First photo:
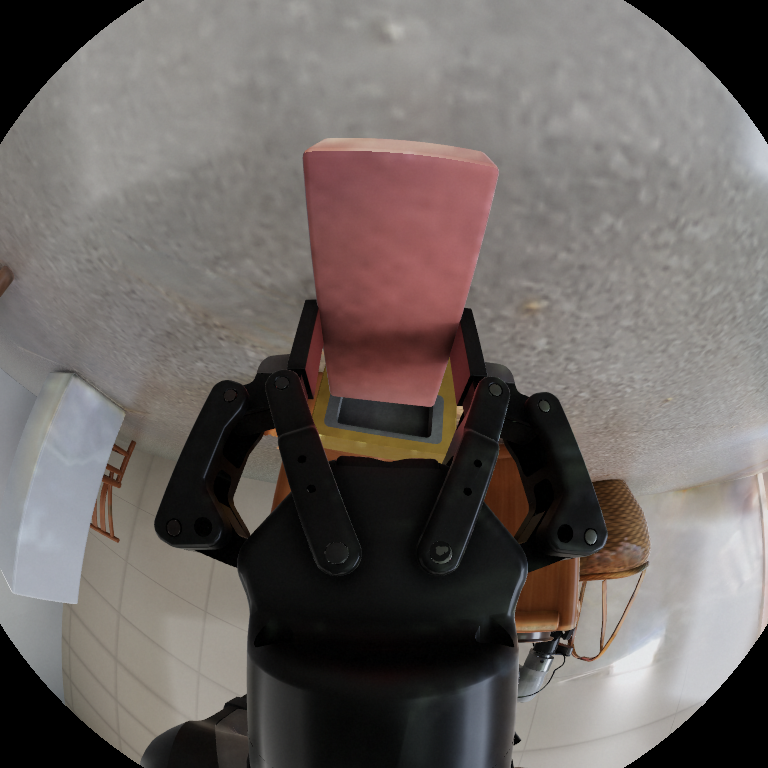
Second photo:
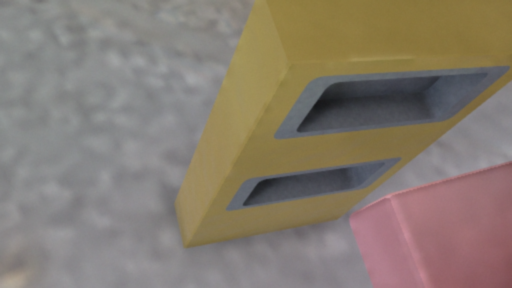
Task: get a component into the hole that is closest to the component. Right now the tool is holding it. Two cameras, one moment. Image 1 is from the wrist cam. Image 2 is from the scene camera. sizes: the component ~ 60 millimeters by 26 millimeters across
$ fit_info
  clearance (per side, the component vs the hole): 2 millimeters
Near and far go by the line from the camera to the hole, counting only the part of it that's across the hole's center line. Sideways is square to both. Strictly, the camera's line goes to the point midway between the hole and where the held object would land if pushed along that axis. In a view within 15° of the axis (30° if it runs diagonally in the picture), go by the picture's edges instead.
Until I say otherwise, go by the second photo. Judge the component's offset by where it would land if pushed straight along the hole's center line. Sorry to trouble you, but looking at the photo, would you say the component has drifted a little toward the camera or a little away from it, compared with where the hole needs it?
away
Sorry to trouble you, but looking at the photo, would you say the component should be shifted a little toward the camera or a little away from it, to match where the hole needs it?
toward
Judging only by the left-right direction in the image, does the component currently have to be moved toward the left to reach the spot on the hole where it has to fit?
Yes
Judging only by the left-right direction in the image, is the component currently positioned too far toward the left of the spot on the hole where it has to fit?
No
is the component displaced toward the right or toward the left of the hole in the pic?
toward the right
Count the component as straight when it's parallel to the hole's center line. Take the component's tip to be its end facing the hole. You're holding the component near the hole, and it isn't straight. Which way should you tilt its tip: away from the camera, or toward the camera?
away
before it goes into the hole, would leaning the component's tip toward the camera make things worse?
yes
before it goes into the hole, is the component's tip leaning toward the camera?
yes
